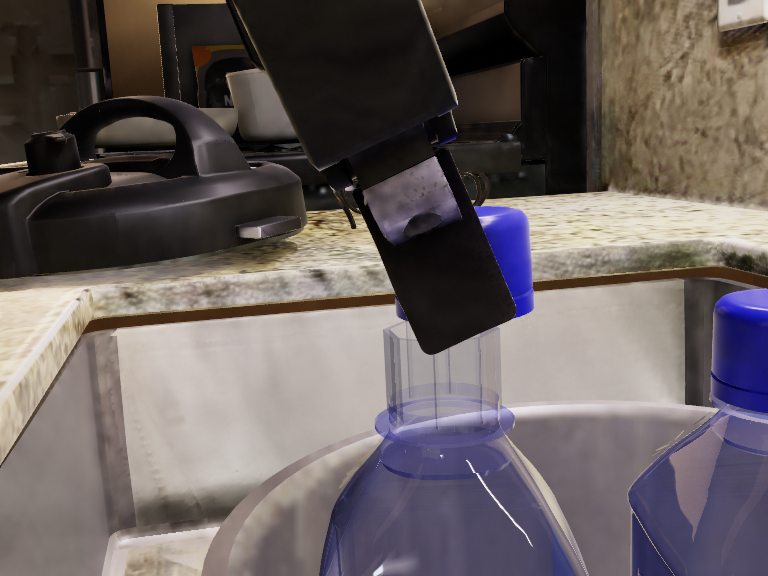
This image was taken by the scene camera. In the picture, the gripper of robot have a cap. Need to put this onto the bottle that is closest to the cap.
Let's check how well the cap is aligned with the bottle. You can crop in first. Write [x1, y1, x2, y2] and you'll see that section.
[340, 140, 640, 440]
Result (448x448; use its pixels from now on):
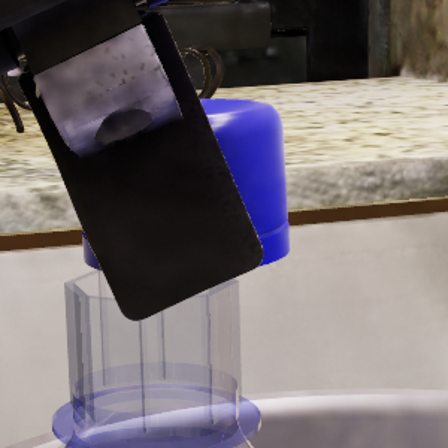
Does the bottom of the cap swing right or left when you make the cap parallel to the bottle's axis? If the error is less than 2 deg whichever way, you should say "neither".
neither
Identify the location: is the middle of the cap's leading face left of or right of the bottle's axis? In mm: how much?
Right, 5.5 mm
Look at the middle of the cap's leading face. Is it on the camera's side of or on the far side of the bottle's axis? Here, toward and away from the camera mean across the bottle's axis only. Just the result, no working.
Far side
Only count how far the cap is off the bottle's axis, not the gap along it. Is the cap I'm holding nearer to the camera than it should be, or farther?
It's farther than it should be.
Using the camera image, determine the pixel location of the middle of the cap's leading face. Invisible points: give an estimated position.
(186,253)
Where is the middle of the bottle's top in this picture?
(150,281)
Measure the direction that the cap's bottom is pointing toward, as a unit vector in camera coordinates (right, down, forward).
[0.07, 0.98, 0.18]
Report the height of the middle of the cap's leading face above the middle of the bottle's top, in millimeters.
3.0 mm
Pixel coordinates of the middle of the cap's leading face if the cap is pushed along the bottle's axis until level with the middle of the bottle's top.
(186,271)
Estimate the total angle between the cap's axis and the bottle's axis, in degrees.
1.1 deg
